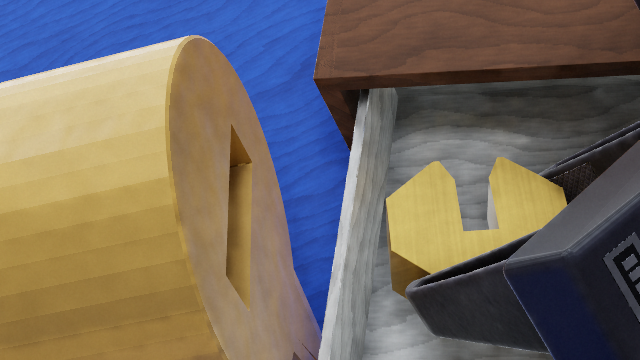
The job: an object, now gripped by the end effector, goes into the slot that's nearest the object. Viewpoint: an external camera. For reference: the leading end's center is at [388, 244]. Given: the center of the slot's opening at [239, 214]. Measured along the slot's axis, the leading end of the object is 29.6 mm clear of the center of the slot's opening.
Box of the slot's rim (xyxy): [225, 123, 252, 312]
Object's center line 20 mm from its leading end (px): [470, 238]
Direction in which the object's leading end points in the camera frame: [-1.00, 0.07, 0.02]
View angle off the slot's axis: 74°
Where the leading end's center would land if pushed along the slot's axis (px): [275, 267]
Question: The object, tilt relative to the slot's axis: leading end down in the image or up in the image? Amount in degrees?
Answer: Up, 8°
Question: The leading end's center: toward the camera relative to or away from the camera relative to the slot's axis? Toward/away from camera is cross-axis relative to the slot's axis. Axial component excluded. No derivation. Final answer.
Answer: Away
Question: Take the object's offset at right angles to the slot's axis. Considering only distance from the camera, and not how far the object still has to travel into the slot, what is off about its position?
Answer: It is too far from the camera
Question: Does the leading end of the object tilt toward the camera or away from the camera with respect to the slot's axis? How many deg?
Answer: Toward, 12°
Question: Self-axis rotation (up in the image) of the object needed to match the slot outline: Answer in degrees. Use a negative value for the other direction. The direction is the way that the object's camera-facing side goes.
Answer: -8
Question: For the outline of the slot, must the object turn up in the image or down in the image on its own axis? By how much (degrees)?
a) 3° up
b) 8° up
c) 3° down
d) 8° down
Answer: d
